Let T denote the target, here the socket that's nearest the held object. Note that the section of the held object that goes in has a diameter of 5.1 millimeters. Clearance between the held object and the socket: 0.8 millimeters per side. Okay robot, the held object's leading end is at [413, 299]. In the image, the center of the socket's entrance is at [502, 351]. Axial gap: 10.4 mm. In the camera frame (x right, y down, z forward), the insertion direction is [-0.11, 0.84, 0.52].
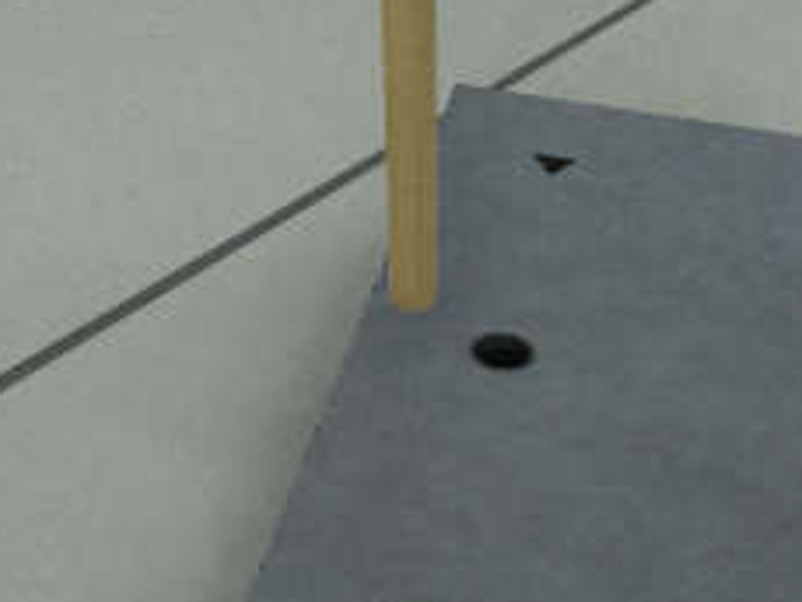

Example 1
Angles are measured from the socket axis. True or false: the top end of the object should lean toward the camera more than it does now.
False
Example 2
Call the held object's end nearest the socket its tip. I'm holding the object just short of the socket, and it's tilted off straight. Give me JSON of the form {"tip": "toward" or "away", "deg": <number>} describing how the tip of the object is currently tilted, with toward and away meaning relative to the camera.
{"tip": "away", "deg": 8}
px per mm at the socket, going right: 8.9
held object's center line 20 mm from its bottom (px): [411, 146]
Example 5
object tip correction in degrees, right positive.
-3
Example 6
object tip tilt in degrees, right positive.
3
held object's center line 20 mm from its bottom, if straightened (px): [425, 132]
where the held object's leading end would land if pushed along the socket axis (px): [407, 379]
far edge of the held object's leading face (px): [415, 284]
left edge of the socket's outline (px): [472, 349]
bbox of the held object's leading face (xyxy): [389, 284, 437, 315]
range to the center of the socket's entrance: 20.0 cm
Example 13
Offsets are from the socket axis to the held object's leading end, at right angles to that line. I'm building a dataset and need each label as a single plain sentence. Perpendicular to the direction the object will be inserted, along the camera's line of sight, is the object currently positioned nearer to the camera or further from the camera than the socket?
It is positioned nearer to the camera.
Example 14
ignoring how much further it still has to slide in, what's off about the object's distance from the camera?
it's too close
